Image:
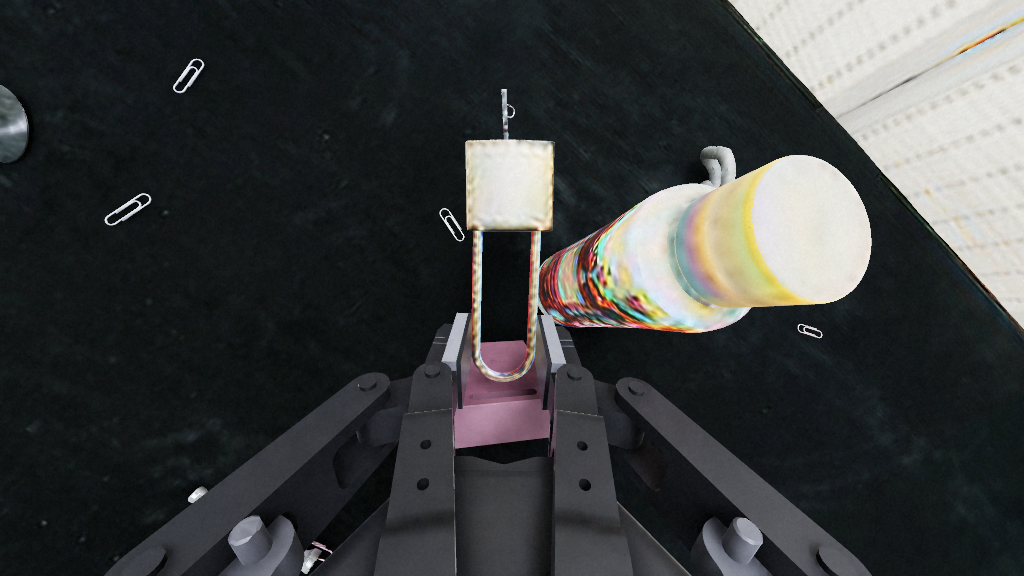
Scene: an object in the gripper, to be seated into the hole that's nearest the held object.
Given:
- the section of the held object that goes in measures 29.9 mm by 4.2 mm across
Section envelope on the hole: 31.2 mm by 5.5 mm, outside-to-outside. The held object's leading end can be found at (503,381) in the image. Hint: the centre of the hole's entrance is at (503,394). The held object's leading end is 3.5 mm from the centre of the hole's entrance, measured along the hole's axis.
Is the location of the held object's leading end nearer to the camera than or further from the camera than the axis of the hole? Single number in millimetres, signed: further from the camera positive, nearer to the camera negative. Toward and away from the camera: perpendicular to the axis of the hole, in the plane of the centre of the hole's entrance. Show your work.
Leading end at (503,381), hole at (503,394)
Gap along the axis ≈ 3.5 mm
Pushed straight in, it lands at (503,388)
Its miss has a component of 6.0 px further from the camera
Scale that way ≈ 1.11 px/mm
Offset = 6.0 / 1.11 = 5.4 mm
Answer: 5.4

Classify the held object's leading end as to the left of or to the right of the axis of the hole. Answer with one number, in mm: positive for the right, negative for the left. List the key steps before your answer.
Leading end at (503,381), hole at (503,394)
Gap along the axis ≈ 3.5 mm
Pushed straight in, it lands at (503,388)
Its miss has a component of 0.7 px to the left
Scale that way ≈ 2.14 px/mm
Offset = 0.7 / 2.14 = 0.3 mm
Answer: -0.3

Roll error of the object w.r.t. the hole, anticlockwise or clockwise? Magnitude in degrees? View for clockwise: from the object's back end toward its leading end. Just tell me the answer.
10 degrees clockwise

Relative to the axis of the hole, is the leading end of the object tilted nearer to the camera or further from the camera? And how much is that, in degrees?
2 degrees nearer

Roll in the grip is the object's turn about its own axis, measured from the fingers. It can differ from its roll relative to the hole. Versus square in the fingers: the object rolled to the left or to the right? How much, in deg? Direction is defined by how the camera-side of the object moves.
2 degrees left

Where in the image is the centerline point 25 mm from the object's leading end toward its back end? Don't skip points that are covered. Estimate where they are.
(503,330)

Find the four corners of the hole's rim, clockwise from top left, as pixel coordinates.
(469,394), (535,388), (538,394), (469,400)

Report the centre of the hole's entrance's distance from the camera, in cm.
14.7 cm

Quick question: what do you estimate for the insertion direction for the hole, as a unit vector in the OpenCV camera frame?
[-0.01, 0.98, 0.18]

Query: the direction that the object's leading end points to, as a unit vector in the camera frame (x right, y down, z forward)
[0.00, 0.99, 0.14]

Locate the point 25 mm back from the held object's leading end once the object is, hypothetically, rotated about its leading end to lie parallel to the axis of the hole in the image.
(503,330)
